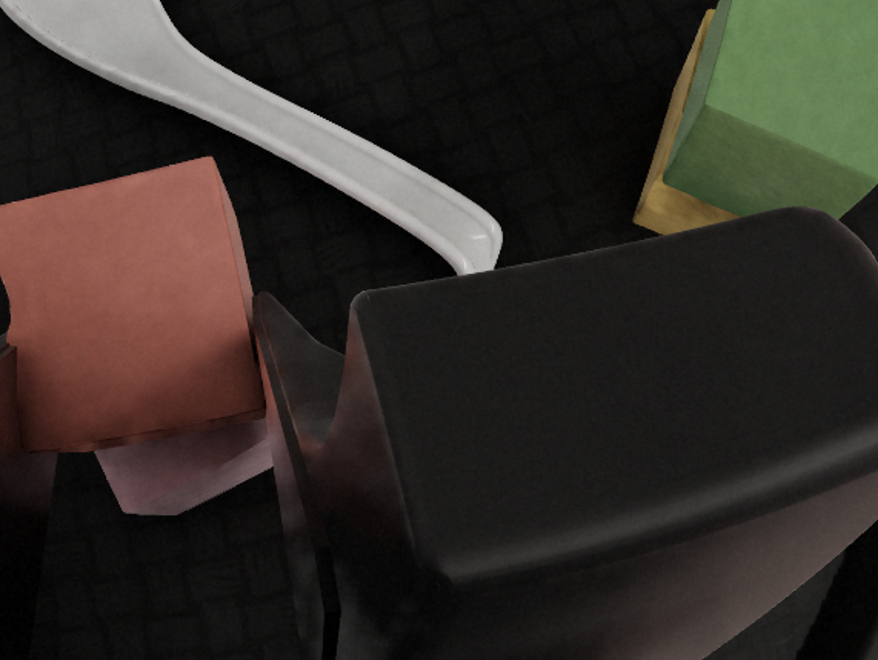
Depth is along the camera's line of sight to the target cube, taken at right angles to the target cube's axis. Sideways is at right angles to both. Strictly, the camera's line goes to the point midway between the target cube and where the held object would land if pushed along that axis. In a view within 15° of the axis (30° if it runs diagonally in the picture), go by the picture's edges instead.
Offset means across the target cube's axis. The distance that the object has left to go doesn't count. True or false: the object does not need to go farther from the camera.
True

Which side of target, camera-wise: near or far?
Far.

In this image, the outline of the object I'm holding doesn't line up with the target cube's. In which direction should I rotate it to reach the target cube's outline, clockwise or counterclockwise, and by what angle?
Counterclockwise, 17°.

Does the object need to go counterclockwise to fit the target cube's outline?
Yes

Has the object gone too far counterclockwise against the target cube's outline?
No

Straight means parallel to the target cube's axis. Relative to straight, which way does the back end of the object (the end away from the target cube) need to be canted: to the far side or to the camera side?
Far side

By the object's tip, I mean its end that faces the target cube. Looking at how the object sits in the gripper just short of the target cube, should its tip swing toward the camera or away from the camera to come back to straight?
Its tip should swing 8° toward the camera.

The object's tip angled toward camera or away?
away

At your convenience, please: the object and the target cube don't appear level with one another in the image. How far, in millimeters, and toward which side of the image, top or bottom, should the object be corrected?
Toward the bottom, 8.3 mm

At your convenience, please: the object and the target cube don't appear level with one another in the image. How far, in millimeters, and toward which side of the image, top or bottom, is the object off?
Toward the top, 8.3 mm

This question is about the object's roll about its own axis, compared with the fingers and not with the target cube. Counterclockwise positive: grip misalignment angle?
+6°

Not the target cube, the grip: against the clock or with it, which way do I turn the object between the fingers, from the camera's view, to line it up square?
with

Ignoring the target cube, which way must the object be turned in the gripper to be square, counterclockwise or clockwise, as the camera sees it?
It must be turned clockwise in the gripper.
